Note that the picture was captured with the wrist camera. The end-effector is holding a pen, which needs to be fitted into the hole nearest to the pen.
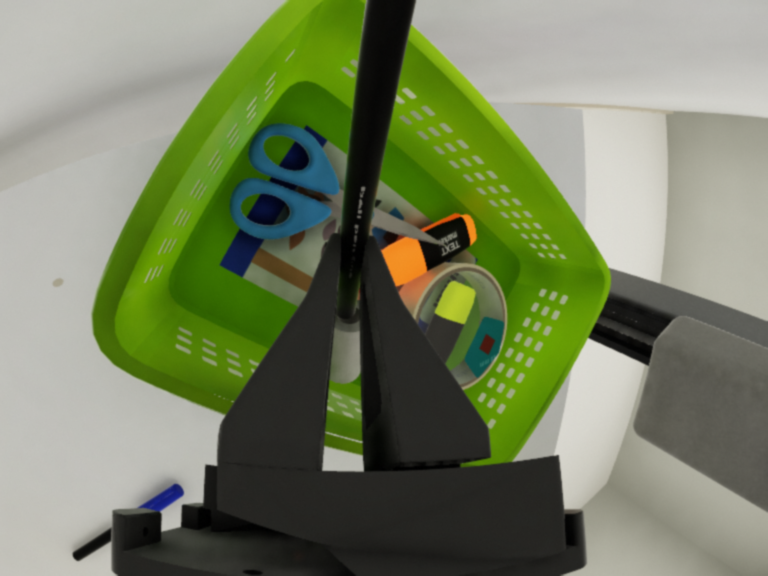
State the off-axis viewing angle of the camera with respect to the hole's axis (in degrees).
41 deg
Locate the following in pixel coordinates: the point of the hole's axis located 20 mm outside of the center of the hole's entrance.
(353, 282)
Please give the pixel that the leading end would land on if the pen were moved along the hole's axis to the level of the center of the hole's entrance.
(344, 312)
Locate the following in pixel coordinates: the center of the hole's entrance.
(348, 314)
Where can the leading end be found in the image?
(344, 310)
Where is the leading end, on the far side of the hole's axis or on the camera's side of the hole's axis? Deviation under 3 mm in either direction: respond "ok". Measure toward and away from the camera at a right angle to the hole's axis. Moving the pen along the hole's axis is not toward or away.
ok
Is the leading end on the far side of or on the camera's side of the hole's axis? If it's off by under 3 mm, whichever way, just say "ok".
ok
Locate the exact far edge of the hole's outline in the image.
(350, 305)
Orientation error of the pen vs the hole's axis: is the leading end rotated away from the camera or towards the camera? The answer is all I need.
Away
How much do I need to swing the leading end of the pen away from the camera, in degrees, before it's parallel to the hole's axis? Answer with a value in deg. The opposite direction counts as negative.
-15
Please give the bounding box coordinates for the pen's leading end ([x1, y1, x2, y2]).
[334, 301, 355, 319]
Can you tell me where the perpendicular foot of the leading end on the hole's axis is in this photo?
(349, 312)
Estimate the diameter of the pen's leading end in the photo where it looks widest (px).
21 px
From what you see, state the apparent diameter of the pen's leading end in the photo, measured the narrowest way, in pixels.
19 px
